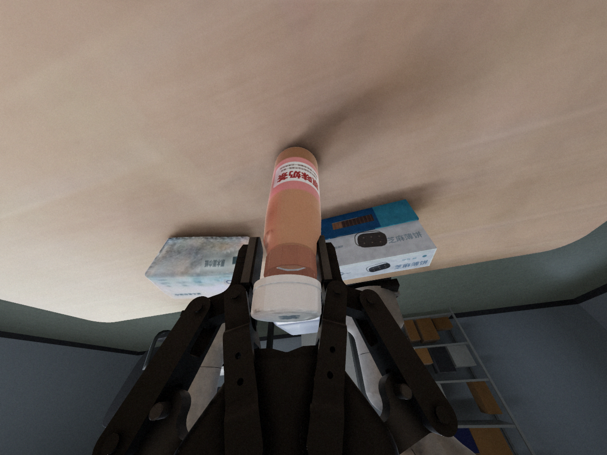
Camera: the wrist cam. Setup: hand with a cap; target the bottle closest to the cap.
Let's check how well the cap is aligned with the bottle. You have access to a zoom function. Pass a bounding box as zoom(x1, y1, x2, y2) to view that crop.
zoom(220, 220, 340, 340)
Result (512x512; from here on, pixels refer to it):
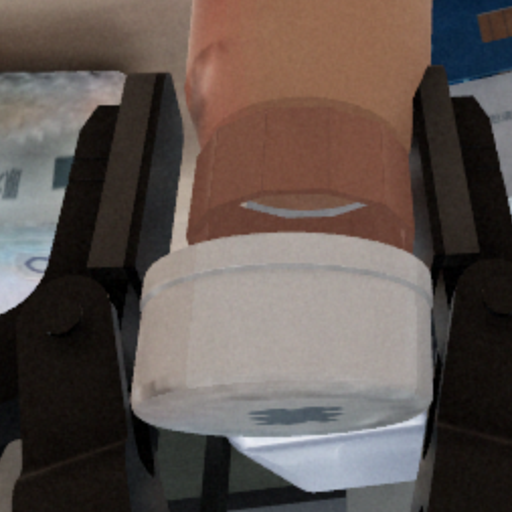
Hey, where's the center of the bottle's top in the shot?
(302, 249)
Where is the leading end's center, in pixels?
(289, 283)
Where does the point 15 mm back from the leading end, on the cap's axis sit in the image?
(287, 396)
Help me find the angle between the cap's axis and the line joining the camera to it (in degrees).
72.5 degrees
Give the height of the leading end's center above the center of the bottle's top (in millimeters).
7 mm
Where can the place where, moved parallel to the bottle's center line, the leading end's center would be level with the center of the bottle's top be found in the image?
(290, 241)
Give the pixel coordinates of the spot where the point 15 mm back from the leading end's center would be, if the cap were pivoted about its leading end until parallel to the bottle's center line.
(287, 393)
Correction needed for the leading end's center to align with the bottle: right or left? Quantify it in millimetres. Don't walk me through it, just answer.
Right, 2 mm
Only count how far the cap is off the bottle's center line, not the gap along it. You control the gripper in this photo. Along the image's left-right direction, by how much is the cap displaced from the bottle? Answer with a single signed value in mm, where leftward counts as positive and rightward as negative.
+2 mm
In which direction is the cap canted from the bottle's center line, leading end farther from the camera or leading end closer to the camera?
Closer
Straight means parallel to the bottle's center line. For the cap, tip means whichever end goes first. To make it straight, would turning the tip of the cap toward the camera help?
No
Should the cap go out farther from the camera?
Yes
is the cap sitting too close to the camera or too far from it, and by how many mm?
too close to the camera, 3 mm
